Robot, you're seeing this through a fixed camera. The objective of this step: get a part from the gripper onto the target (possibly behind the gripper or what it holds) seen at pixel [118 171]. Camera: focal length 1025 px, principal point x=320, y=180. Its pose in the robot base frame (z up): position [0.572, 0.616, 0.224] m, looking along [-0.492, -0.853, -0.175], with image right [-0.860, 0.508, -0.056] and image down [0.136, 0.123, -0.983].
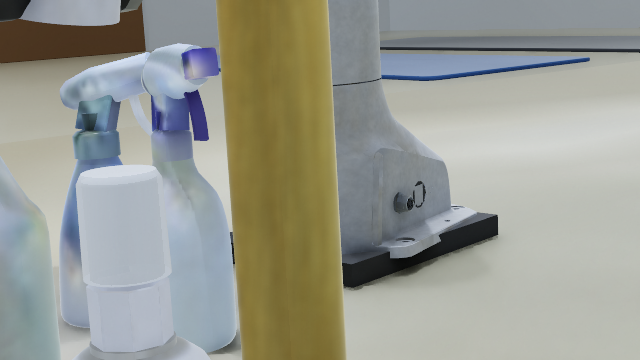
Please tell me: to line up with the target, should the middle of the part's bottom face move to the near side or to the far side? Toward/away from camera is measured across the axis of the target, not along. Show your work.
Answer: Leading end at x=61, y=16, target at x=118, y=171
Gap along the axis ≈ 31.8 mm
Pushed straight on, it lands at x=77, y=178
Its miss has a component of 4.1 px to the near side
Scale that way ≈ 0.77 px/mm
Offset = 4.1 / 0.77 = 5.3 mm
Answer: far side
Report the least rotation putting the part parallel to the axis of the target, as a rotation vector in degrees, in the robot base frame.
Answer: [10, 6, 0]
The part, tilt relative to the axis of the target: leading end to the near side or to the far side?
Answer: far side
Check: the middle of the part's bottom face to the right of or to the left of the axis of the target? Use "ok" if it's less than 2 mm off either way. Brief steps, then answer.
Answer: Leading end at x=61, y=16, target at x=118, y=171
Gap along the axis ≈ 31.8 mm
Pushed straight on, it lands at x=77, y=178
Its miss has a component of 41.0 px left
Scale that way ≈ 5.09 px/mm
Offset = 41.0 / 5.09 = 8.1 mm
Answer: left
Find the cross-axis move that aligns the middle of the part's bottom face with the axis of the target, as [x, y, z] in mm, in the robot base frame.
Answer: [-9.3, -2.7, 0.0]
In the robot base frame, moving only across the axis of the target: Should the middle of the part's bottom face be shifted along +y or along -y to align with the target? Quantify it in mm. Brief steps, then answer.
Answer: Move right ≈ 8.1 mm, along [-0.95, 0.30, 0.00]
Move to the far side ≈ 5.4 mm, along [-0.30, -0.95, 0.00]
y: 8.1 × 0.3 + 5.4 × -0.95 = -2.7 mm
Answer: 2.7 mm -y
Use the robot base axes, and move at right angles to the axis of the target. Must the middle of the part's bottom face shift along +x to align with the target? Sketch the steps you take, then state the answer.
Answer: Move right ≈ 8.1 mm, along [-0.95, 0.30, 0.00]
Move to the far side ≈ 5.4 mm, along [-0.30, -0.95, 0.00]
x: 8.1 × -0.95 + 5.4 × -0.3 = -9.3 mm
Answer: no
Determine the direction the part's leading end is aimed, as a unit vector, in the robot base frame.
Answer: [0.10, -0.17, -0.98]
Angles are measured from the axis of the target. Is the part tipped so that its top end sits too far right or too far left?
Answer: right
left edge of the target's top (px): x=77, y=174
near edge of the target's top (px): x=119, y=177
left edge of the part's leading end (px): x=2, y=11
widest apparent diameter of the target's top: 81 px
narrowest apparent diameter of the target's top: 12 px
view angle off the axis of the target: 81 degrees
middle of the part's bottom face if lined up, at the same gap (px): x=103, y=13
